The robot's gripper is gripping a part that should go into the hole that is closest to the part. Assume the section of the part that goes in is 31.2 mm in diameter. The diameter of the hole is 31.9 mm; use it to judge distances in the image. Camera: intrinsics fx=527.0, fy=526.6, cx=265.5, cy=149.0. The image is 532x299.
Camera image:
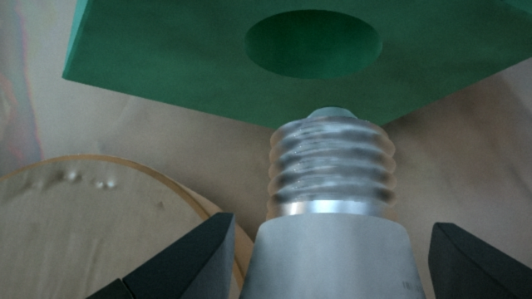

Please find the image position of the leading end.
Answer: (331, 110)
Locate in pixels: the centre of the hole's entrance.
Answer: (311, 48)
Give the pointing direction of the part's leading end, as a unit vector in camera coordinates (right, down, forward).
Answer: [0.05, -0.92, 0.38]
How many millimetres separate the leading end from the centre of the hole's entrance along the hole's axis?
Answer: 15.4 mm
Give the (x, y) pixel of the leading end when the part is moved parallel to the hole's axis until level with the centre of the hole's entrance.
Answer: (332, 49)
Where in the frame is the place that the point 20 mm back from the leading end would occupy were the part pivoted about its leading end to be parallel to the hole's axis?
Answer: (329, 198)
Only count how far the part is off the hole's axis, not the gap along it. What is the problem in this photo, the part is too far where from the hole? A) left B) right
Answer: B
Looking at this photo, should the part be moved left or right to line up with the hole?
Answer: It should be moved left.
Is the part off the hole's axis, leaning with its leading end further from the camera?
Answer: Yes
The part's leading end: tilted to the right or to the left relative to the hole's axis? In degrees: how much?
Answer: Left, 1°
